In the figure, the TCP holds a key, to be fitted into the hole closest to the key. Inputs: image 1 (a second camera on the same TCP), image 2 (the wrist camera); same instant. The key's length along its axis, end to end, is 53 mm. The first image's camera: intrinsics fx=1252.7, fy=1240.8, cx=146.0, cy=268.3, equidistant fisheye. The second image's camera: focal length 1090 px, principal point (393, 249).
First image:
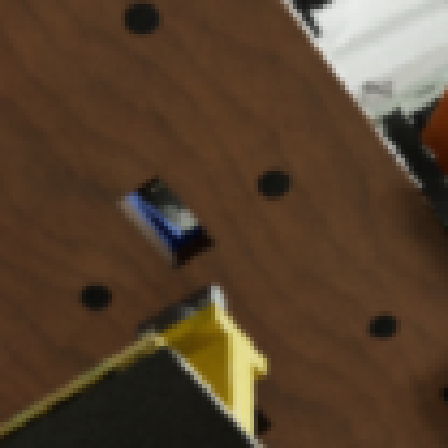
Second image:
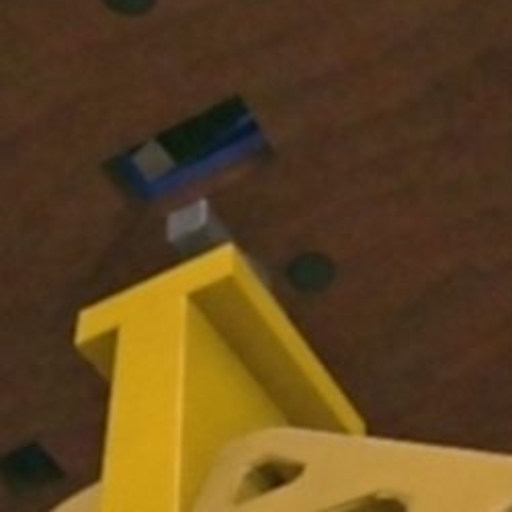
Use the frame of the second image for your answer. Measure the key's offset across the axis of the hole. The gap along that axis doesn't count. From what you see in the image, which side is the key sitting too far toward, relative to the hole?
The right

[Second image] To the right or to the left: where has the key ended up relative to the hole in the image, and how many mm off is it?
To the right, 5 mm

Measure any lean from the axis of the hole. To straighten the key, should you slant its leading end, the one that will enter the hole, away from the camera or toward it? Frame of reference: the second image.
away

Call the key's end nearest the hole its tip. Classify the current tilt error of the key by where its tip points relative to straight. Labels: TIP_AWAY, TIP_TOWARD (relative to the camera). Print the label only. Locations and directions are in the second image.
TIP_TOWARD

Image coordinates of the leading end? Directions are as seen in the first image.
(179, 311)

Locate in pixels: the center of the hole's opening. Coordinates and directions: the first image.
(167, 223)

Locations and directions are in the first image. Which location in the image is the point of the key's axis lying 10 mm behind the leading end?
(178, 347)

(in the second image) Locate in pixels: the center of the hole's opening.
(189, 161)

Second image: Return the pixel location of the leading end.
(229, 264)

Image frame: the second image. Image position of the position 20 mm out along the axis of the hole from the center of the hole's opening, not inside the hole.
(181, 257)

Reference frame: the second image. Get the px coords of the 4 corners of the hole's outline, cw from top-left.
(98, 165), (238, 95), (277, 158), (141, 224)

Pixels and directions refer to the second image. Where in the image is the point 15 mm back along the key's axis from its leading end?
(230, 372)

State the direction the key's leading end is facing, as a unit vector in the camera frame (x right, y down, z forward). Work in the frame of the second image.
[-0.12, -0.60, 0.79]

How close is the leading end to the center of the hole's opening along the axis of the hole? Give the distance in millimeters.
22 mm

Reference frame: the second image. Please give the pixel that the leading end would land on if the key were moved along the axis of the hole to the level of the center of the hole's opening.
(230, 159)

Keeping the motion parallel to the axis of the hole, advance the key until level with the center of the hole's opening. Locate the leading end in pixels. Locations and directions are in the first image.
(171, 244)
